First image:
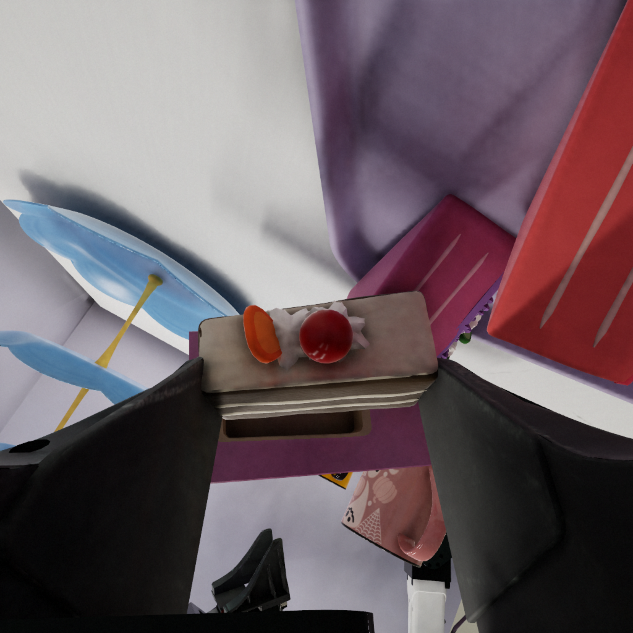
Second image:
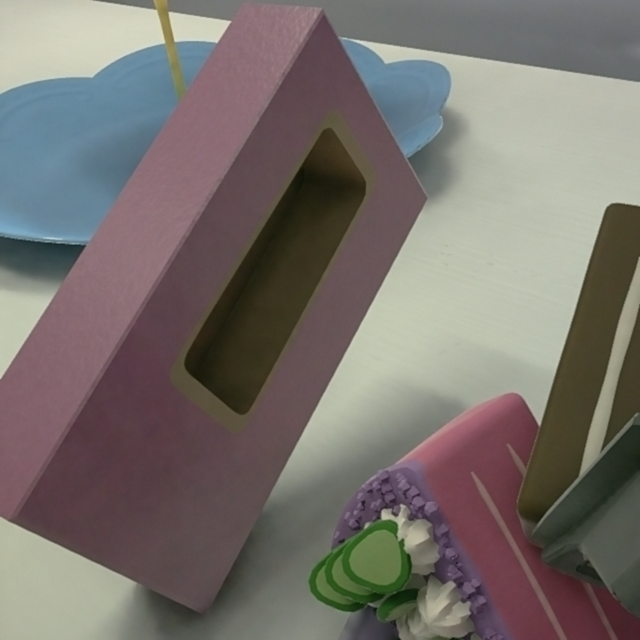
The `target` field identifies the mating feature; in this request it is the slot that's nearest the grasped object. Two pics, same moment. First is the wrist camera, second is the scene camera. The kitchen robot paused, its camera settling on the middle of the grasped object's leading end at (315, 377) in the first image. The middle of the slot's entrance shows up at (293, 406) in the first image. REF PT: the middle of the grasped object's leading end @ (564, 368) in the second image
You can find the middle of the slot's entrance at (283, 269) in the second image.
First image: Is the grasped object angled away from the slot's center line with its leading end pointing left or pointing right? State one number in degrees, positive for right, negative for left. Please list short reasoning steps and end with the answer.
Leading end at (315, 377)
50 mm back along its center line: (316, 320)
If it were straight, that would be at (341, 348)
The difference has a component of 24.1 px left
At about 4.08 px/mm, that's 24.1 / 4.08 = 5.9 mm
Its rear end leans asin(5.9 / 50) = 7° that way, so its leading end points right
Answer: 7
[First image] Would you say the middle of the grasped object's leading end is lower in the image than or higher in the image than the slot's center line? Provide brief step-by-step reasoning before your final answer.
Leading end at (315, 377), slot at (293, 406)
Gap along the axis ≈ 70.4 mm
Pushed straight in, it lands at (297, 397)
Its miss has a component of 8.9 px up in the image
Scale that way ≈ 2.08 px/mm
Offset = 8.9 / 2.08 = 4.3 mm
Answer: Higher
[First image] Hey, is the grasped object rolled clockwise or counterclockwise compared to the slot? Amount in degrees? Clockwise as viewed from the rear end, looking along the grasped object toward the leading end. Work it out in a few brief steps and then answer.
Across its leading end, its midline runs from (221, 386) to (408, 368)
Matched to the slot, that would run from (221, 384) to (408, 370)
So it's rolled about 1° counterclockwise
Answer: Counterclockwise, 1 degree
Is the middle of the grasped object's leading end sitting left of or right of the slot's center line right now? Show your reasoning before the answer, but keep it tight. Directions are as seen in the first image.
Leading end at (315, 377), slot at (293, 406)
Gap along the axis ≈ 70.4 mm
Pushed straight in, it lands at (297, 397)
Its miss has a component of 4.6 px right
Scale that way ≈ 2.04 px/mm
Offset = 4.6 / 2.04 = 2.3 mm
Answer: Right
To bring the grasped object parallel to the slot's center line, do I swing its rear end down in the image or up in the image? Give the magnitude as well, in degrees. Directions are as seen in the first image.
Down, 8 degrees
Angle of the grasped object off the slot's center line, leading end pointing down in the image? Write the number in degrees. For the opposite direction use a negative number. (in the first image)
8
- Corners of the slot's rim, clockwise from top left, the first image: (222, 379), (358, 372), (363, 432), (223, 441)
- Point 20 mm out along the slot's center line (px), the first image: (296, 402)
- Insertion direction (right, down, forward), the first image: [-0.12, 0.27, 0.96]
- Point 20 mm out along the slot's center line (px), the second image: (352, 288)
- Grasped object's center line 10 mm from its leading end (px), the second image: (616, 381)
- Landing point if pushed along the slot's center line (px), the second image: (286, 287)
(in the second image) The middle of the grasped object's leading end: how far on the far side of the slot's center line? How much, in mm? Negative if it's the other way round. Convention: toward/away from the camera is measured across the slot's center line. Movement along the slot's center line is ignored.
2.9
